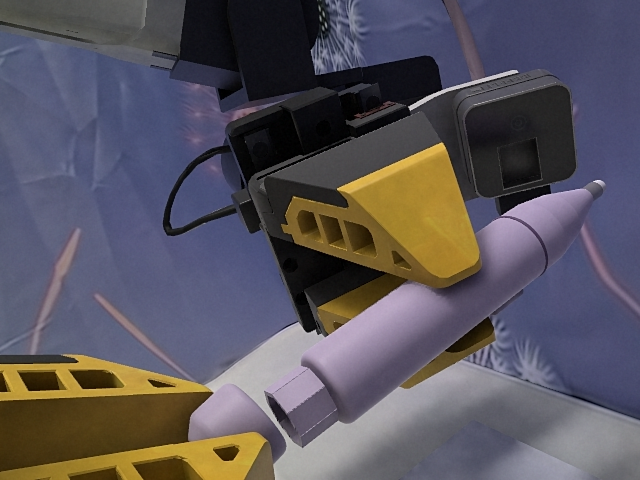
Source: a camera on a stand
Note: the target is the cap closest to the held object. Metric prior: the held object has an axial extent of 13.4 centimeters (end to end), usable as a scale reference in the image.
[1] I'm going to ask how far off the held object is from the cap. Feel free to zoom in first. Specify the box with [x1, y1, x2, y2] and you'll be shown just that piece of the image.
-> [170, 170, 480, 480]
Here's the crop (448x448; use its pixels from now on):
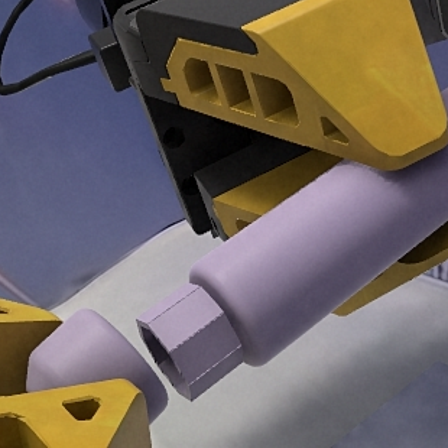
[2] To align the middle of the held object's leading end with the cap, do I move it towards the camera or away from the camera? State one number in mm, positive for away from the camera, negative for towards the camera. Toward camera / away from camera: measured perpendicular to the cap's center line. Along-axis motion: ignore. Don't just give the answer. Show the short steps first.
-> Leading end at (163, 359), cap at (127, 352)
Gap along the axis ≈ 4.3 mm
Pushed straight in, it lands at (144, 378)
Its miss has a component of 4.0 px away from the camera
Scale that way ≈ 0.84 px/mm
Offset = 4.0 / 0.84 = 4.8 mm
Answer: -4.8
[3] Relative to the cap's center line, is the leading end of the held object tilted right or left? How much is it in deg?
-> 9 degrees left
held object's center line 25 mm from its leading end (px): (273, 278)
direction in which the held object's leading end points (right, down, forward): [-0.79, 0.47, -0.39]
